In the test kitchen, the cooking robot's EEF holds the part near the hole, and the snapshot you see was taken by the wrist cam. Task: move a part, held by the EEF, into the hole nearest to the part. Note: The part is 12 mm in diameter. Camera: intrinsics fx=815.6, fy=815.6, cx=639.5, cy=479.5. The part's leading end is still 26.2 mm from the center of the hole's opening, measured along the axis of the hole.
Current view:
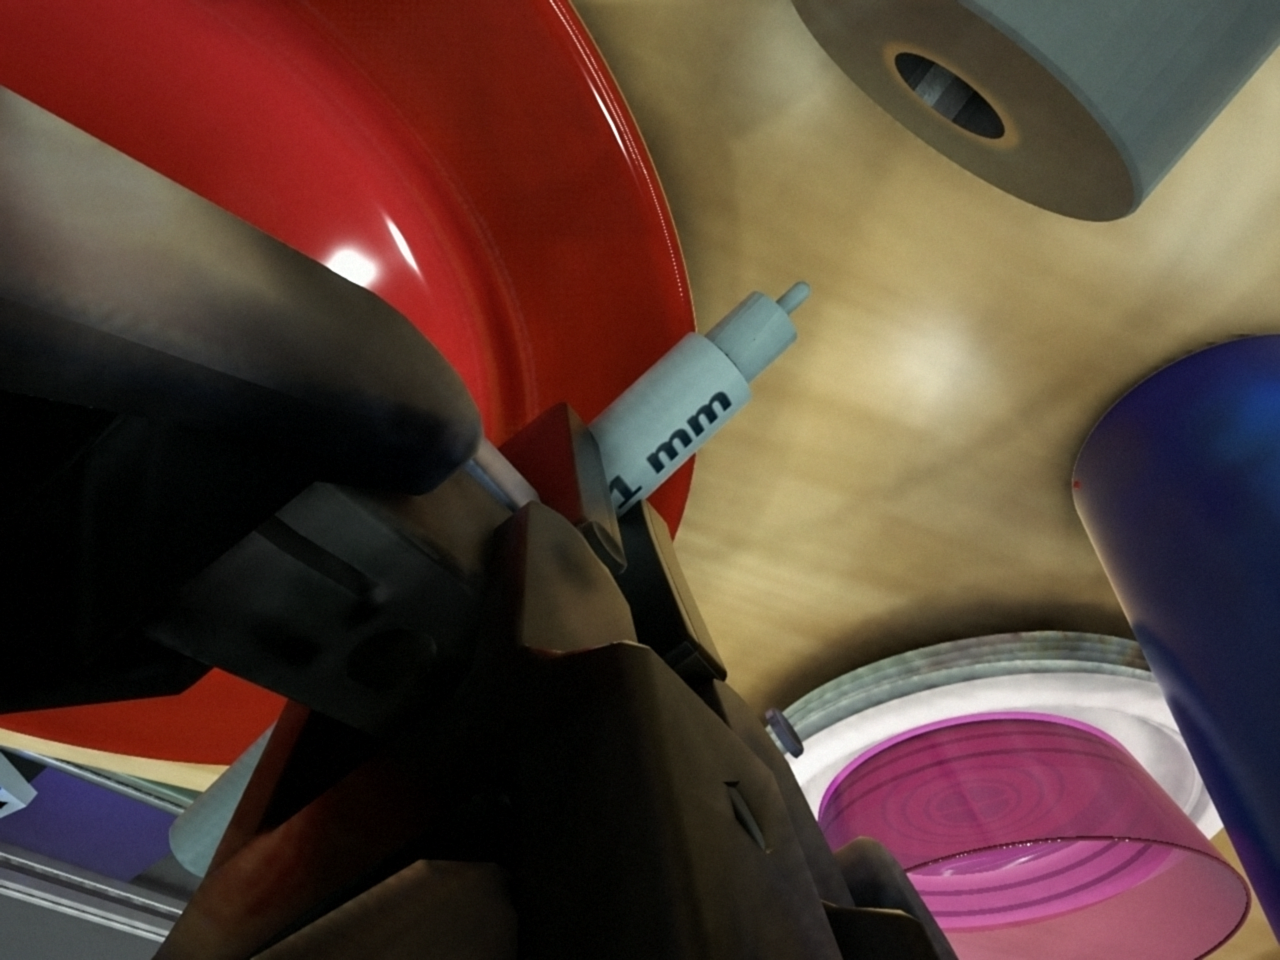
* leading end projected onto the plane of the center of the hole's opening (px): [941, 109]
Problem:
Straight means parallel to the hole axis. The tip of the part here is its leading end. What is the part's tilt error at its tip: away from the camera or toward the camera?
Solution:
The tip is off by 22.6° away from the camera.
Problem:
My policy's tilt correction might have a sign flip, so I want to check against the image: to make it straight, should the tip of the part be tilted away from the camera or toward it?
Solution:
The tip should be tilted toward the camera.
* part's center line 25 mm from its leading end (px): [672, 409]
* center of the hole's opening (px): [948, 96]
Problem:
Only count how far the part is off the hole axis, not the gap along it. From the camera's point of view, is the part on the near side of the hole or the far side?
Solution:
The far side.
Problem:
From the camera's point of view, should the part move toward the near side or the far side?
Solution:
Toward the near side.
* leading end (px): [807, 284]
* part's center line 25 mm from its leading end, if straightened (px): [695, 431]
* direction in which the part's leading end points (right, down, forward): [0.73, -0.68, 0.11]
